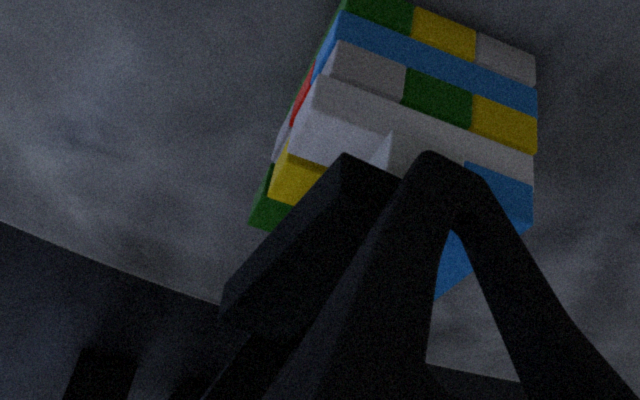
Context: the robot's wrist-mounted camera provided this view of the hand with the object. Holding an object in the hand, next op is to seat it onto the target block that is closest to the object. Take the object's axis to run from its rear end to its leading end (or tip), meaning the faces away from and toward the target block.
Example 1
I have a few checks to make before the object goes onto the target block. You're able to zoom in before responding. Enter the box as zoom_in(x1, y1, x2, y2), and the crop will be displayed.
zoom_in(170, 50, 450, 330)
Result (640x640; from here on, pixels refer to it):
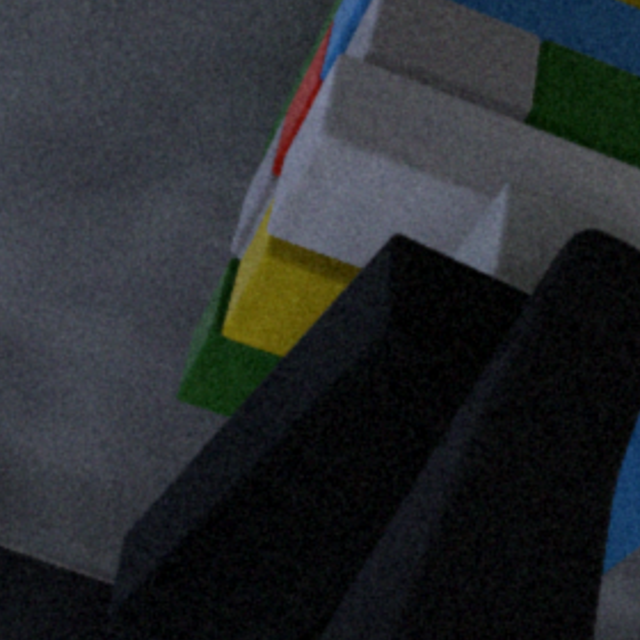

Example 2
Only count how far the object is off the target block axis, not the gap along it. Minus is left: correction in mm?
-3.0 mm

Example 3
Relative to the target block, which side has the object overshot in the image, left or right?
Right

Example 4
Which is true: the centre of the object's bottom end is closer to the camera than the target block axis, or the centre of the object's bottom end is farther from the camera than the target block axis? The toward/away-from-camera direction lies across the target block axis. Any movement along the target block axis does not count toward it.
closer

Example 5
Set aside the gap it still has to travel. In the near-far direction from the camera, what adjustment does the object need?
Move it farther from the camera.

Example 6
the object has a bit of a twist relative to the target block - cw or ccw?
cw

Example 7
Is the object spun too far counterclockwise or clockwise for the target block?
Clockwise

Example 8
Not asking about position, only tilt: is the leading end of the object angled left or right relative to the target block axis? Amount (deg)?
5° left

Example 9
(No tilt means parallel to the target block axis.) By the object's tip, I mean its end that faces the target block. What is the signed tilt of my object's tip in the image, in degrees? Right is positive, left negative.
-5°

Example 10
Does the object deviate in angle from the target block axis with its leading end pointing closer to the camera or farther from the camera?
farther

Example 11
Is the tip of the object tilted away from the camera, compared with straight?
Yes
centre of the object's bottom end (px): (321, 433)
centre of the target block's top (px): (312, 322)
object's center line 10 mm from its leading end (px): (313, 525)
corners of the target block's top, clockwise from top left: (263, 250), (416, 305), (357, 386), (216, 337)
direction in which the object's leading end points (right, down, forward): [0.05, -0.75, 0.66]
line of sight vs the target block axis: 55°

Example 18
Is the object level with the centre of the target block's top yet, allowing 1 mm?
no
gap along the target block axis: 17.7 mm
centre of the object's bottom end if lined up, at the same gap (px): (279, 472)
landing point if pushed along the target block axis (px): (353, 278)
